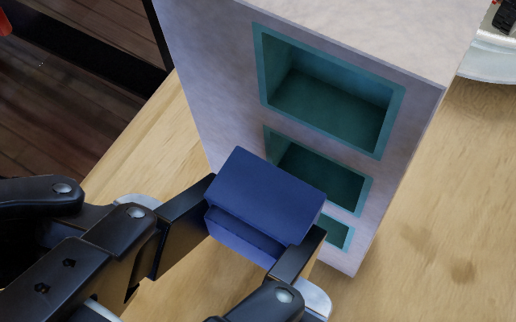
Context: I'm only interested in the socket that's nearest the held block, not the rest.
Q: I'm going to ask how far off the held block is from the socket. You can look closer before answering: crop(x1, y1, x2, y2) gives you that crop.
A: crop(150, 60, 390, 300)
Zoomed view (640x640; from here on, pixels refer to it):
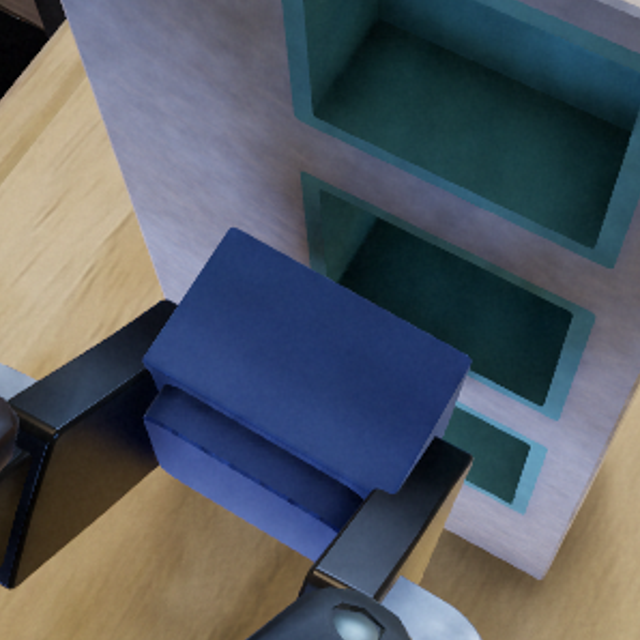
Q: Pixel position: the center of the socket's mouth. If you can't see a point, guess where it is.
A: (437, 304)
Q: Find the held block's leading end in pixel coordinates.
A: (345, 334)
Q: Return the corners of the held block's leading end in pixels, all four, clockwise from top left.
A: (231, 222), (474, 357), (445, 432), (240, 315)
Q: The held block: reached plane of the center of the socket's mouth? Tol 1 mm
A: No
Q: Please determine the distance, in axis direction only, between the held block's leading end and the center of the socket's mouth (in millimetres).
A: 10.2 mm
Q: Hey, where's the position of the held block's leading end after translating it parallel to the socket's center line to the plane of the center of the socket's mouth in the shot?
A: (385, 268)
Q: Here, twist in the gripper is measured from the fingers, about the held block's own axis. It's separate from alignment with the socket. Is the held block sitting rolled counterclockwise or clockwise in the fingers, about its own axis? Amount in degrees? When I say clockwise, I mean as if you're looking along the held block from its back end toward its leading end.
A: Clockwise, 4°
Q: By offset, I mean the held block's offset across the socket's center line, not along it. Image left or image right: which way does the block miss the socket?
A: Image left
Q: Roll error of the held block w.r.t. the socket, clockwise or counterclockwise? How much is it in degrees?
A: Clockwise, 4°
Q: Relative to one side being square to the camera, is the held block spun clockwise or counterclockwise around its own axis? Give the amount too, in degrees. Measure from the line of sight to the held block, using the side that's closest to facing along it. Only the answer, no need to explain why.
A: Counterclockwise, 8°
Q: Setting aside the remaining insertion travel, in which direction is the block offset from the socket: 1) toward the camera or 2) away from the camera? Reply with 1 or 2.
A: 1
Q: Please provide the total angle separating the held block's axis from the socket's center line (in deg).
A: 1°
